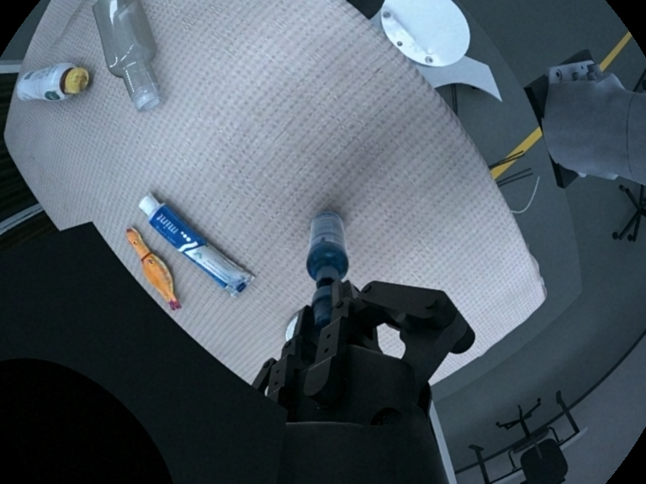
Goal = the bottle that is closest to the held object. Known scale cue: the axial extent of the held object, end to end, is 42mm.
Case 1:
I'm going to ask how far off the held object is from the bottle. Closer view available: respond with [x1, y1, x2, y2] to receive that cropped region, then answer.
[270, 230, 380, 340]
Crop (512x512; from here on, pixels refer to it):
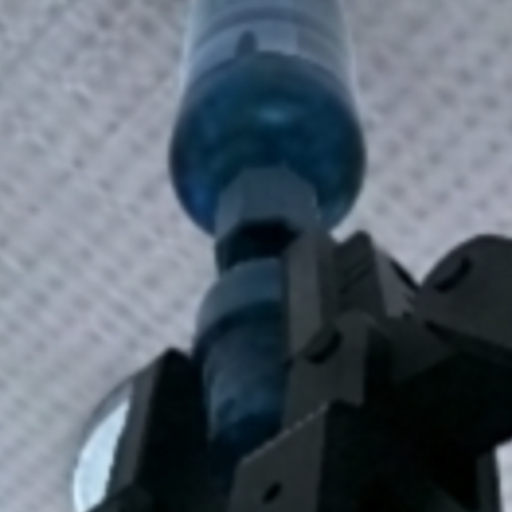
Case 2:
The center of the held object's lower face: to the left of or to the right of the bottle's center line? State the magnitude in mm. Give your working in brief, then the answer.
Leading end at (273, 322), bottle at (267, 261)
Gap along the axis ≈ 15.2 mm
Pushed straight on, it lands at (273, 268)
Its miss has a component of 5.5 px to the right
Scale that way ≈ 5.84 px/mm
Offset = 5.5 / 5.84 = 0.9 mm
=> Right, 0.9 mm
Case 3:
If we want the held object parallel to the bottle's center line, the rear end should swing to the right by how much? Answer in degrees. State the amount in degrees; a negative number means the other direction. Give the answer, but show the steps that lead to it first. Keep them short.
Leading end at (273, 322)
30 mm back along its center line: (269, 421)
If it were straight, that would be at (273, 451)
The difference has a component of 4.5 px to the left
At about 7.17 px/mm, that's 4.5 / 7.17 = 0.6 mm
Its rear end leans asin(0.6 / 30) = 1° that way, so its leading end points to the right
=> 1
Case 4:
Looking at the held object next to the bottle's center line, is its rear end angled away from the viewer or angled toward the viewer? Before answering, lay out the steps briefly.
Leading end at (273, 322)
30 mm back along its center line: (269, 421)
If it were straight, that would be at (273, 451)
The difference has a component of 27.6 px toward the viewer
At about 5.14 px/mm, that's 27.6 / 5.14 = 5.4 mm
Its rear end leans asin(5.4 / 30) = 10° that way, so its leading end points away from the viewer
=> Toward
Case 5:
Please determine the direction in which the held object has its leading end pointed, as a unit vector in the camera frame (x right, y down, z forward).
[0.04, -0.25, 0.97]
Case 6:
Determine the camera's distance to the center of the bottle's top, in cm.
20.5 cm
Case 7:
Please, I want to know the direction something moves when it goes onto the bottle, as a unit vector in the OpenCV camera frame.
[0.02, -0.42, 0.91]
